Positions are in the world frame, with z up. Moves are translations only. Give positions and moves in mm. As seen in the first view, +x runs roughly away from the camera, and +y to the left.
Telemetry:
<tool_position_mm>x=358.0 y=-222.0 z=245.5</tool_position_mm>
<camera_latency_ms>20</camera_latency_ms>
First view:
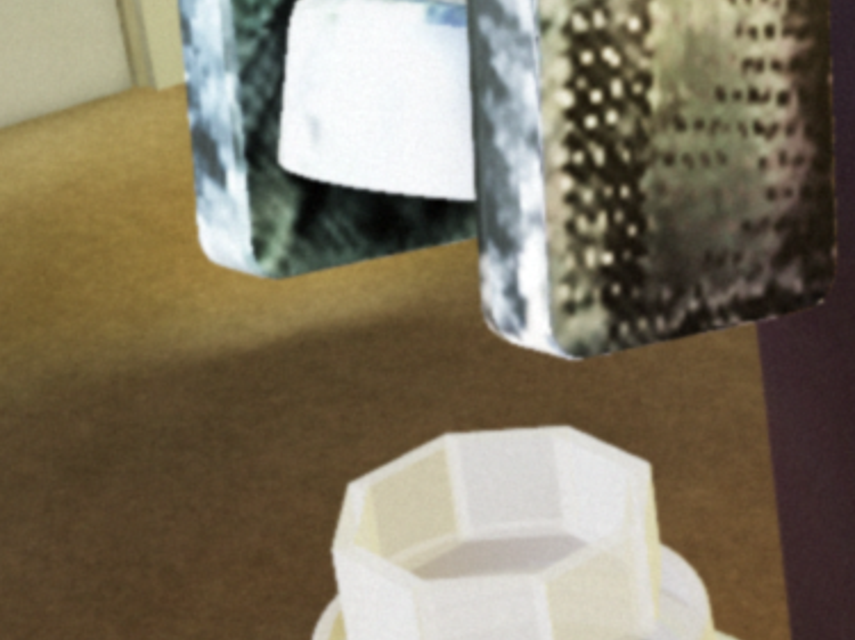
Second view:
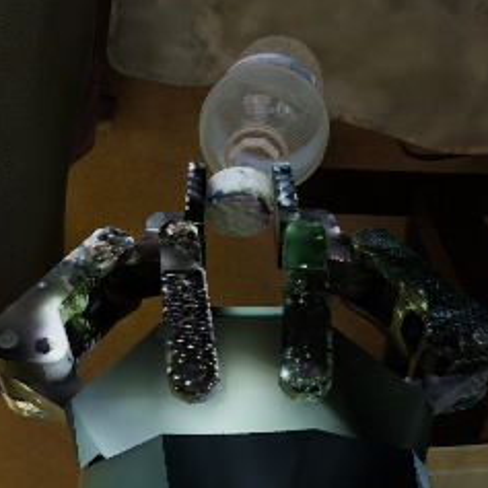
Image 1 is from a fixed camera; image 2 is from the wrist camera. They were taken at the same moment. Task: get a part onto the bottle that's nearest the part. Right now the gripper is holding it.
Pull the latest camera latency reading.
20 ms
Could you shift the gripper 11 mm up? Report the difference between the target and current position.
x=0.0 y=0.0 z=11.0
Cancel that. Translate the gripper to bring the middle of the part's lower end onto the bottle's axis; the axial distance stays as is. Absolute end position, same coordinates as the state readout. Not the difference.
x=358.5 y=-218.7 z=245.5
